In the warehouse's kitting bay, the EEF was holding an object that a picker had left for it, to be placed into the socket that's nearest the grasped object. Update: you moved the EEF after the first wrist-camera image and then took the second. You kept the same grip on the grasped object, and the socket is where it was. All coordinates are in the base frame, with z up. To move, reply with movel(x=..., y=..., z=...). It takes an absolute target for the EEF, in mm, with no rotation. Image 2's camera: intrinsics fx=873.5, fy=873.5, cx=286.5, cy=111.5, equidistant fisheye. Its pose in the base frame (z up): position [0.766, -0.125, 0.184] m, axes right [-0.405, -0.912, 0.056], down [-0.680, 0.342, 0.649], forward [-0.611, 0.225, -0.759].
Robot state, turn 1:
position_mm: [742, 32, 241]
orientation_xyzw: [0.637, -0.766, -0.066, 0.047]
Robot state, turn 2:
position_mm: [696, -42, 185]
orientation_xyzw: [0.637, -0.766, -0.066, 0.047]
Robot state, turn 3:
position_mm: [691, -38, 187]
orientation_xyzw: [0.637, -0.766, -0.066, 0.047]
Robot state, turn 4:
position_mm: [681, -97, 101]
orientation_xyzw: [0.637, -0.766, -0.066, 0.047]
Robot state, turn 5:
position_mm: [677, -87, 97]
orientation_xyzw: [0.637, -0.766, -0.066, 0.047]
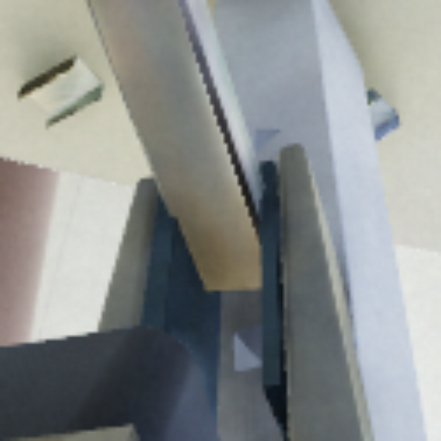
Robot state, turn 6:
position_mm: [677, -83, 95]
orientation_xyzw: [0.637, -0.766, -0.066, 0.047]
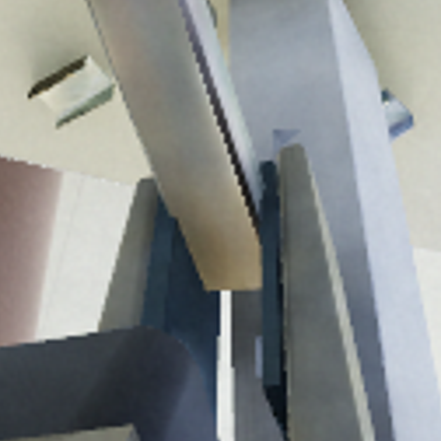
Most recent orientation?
[0.637, -0.766, -0.066, 0.047]
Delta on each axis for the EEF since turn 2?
[-19, -41, -90]
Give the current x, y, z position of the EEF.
[677, -83, 95]
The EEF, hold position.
movel(x=677, y=-83, z=95)
